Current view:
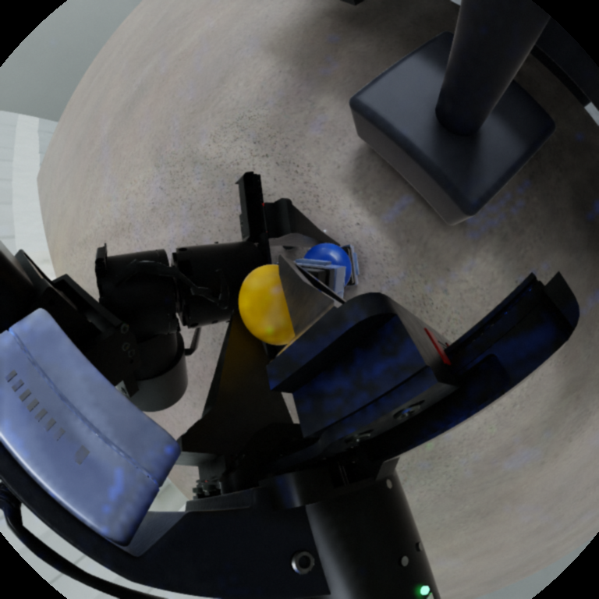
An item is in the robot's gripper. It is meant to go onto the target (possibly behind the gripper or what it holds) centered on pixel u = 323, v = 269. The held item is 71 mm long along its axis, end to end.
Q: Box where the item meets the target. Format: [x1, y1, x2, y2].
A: [260, 220, 380, 340]
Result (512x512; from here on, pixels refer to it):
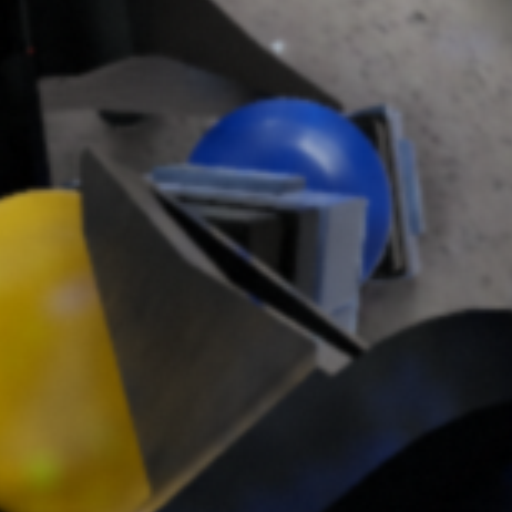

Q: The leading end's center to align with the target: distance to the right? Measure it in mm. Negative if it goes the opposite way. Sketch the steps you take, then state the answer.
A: Leading end at x=246, y=293, target at x=272, y=212
Gap along the axis ≈ 15.7 mm
Pushed straight on, it lands at x=268, y=283
Its miss has a component of 3.4 px to the left
Scale that way ≈ 5.43 px/mm
Offset = 3.4 / 5.43 = 0.6 mm
So: 0.6

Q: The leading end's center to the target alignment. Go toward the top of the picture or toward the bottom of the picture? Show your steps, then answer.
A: Leading end at x=246, y=293, target at x=272, y=212
Gap along the axis ≈ 15.7 mm
Pushed straight on, it lands at x=268, y=283
Its miss has a component of 71.5 px toward the bottom of the picture
Scale that way ≈ 5.56 px/mm
Offset = 71.5 / 5.56 = 12.9 mm
So: Up

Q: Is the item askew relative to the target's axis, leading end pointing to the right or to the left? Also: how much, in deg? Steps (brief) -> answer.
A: Leading end at x=246, y=293
50 mm back along its center line: x=102, y=349
If it were straight, that would be at x=147, y=337
The difference has a component of 46.5 px to the left
At about 7.49 px/mm, that's 46.5 / 7.49 = 6.2 mm
Its back end leans asin(6.2 / 50) = 7° that way, so its leading end points to the right
So: 7 degrees right

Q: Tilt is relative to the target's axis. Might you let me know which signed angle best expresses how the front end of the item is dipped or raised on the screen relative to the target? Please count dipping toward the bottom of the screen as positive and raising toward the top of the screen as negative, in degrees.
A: -2°

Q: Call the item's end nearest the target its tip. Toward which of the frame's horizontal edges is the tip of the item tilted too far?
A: Toward the top edge
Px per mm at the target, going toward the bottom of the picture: 5.6
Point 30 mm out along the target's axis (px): x=228, y=220
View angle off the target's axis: 13 degrees
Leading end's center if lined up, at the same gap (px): x=251, y=215
